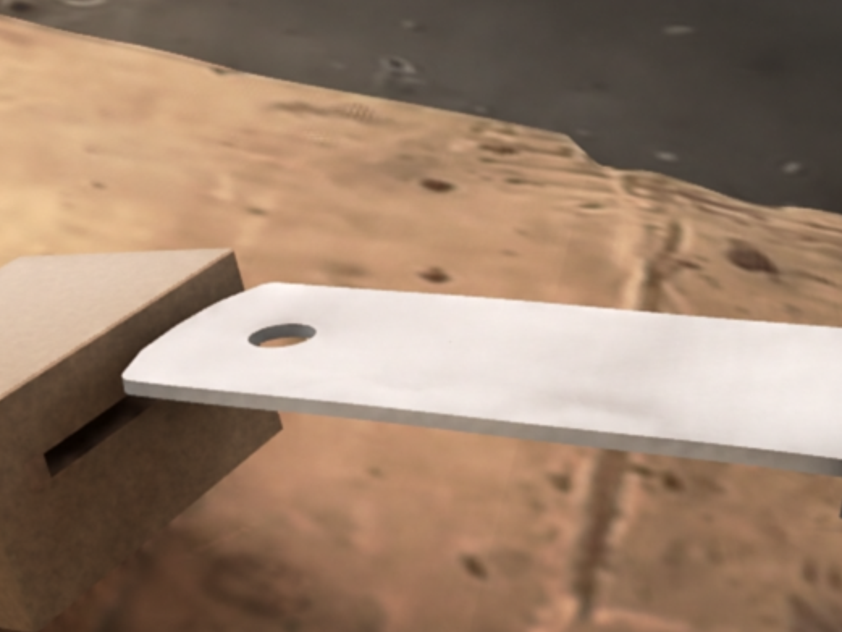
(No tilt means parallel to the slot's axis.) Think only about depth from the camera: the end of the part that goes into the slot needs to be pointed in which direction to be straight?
Away from the camera

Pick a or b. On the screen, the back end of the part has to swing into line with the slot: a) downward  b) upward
b

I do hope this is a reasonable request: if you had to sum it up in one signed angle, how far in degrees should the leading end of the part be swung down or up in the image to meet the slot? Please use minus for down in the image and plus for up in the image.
-4°

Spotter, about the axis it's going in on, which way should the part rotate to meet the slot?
Counterclockwise

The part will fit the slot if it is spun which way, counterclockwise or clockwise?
counterclockwise

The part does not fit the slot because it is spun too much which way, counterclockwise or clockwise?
clockwise

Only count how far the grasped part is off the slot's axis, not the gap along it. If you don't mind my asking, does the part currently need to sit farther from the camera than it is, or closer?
closer

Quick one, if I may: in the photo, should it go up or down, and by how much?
Down, 8 mm
